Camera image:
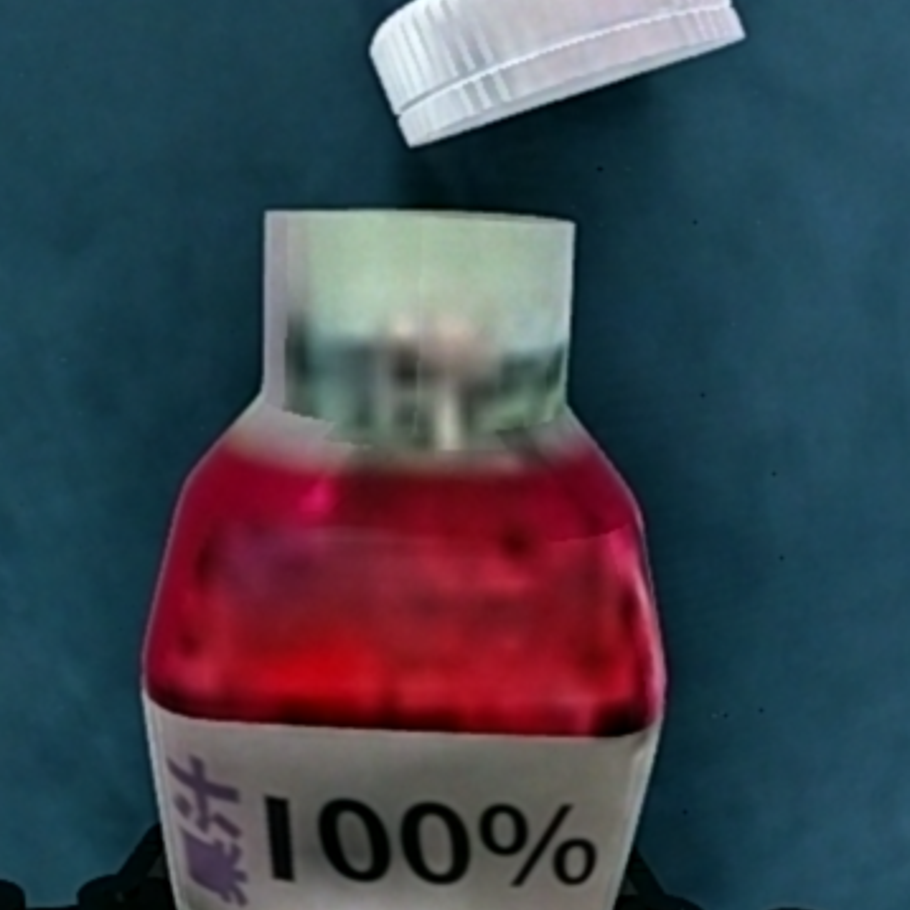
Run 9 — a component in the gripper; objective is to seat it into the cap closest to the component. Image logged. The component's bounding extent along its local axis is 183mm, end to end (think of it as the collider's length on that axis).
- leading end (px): (420, 210)
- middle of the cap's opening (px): (574, 85)
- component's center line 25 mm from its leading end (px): (412, 425)
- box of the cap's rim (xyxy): [427, 40, 725, 136]
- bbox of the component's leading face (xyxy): [266, 205, 573, 222]
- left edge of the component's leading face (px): (271, 207)
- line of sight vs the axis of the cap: 87.4 deg
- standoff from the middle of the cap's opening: 7.6 mm
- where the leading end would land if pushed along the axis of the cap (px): (393, 147)
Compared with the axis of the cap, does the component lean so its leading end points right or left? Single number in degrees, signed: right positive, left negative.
23.7
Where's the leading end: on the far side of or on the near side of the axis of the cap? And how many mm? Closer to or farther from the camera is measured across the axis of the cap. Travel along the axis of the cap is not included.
Unclear from this view: somewhere between 12.0 mm to the near side and 1.0 mm to the near side. I'd look again from closer, or from another side.
